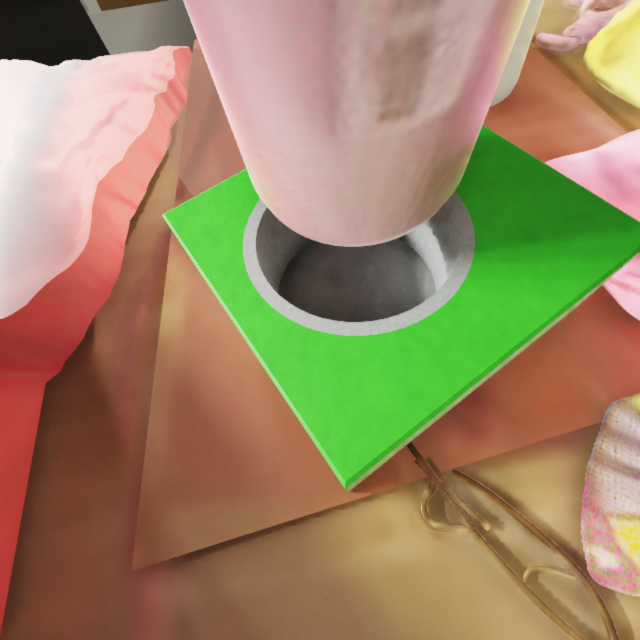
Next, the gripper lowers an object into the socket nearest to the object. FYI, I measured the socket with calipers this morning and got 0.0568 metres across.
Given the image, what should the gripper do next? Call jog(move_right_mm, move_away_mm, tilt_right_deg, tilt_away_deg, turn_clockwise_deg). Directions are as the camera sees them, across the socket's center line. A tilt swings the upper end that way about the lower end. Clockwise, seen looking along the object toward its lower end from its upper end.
jog(0.0, -13.4, 0, 11, 0)
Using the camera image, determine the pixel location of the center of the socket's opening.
(355, 231)
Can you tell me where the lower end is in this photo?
(354, 159)
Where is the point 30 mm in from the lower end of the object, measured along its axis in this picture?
(354, 43)
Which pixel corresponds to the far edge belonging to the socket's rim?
(354, 161)
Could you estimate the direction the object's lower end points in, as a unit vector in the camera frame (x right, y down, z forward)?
[0.10, 0.28, 0.96]
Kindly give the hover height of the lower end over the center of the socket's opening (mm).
13.0 mm
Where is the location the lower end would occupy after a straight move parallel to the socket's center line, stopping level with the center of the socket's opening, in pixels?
(354, 196)
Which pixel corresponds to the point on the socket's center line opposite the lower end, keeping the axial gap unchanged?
(354, 196)
